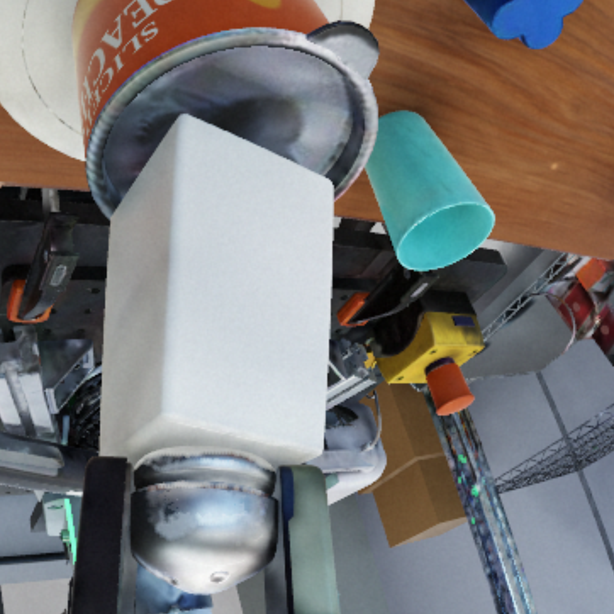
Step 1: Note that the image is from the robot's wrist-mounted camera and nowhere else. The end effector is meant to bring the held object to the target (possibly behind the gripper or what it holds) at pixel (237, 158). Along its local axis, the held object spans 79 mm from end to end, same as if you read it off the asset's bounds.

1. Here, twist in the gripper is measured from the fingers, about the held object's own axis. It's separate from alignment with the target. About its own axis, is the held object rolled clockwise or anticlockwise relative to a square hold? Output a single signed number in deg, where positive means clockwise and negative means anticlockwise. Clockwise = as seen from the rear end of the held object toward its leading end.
25
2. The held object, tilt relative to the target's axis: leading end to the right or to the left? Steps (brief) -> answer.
Leading end at (218,197)
50 mm back along its center line: (208,418)
If it were straight, that would be at (282,414)
The difference has a component of 70.5 px to the left
At about 5.91 px/mm, that's 70.5 / 5.91 = 11.9 mm
Its rear end leans asin(11.9 / 50) = 14° that way, so its leading end points to the right
Answer: Right
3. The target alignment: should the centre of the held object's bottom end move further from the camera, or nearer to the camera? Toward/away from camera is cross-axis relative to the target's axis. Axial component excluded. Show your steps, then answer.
Leading end at (218,197), target at (237,158)
Gap along the axis ≈ 7.2 mm
Pushed straight in, it lands at (210,173)
Its miss has a component of 6.2 px further from the camera
Scale that way ≈ 3.15 px/mm
Offset = 6.2 / 3.15 = 2.0 mm
Answer: Nearer
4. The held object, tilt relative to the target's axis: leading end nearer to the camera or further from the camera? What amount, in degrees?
Further, 5 degrees
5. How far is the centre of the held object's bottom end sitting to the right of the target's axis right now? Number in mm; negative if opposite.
-6.5
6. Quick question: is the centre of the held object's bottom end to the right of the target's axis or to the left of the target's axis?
Left
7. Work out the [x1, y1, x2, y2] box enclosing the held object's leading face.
[109, 108, 335, 266]
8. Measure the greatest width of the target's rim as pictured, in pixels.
268 px
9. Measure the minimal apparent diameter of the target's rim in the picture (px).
185 px
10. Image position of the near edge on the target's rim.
(206,55)
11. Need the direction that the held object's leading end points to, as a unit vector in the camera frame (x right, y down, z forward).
[0.02, -0.86, 0.51]
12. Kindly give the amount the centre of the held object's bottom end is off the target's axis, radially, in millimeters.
6.8 mm
